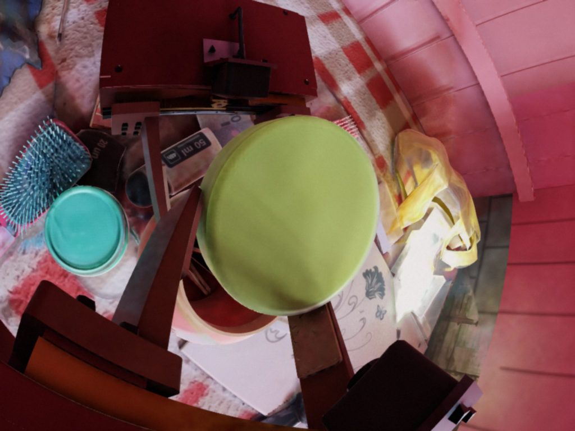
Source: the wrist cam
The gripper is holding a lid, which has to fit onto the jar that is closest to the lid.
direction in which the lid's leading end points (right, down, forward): [-0.50, -0.19, 0.85]
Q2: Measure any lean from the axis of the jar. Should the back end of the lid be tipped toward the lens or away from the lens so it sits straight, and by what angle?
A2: Away from the lens, 2.8°
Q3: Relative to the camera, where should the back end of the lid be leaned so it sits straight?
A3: Away from the camera
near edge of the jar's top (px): (178, 272)
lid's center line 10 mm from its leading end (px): (301, 219)
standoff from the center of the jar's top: 0.046 m
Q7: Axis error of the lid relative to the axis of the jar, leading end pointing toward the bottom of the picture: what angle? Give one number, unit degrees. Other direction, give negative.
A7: -15.8
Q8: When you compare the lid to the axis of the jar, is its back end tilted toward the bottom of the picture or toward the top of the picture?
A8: down
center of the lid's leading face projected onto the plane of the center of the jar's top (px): (244, 221)
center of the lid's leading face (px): (289, 215)
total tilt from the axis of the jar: 16.1°
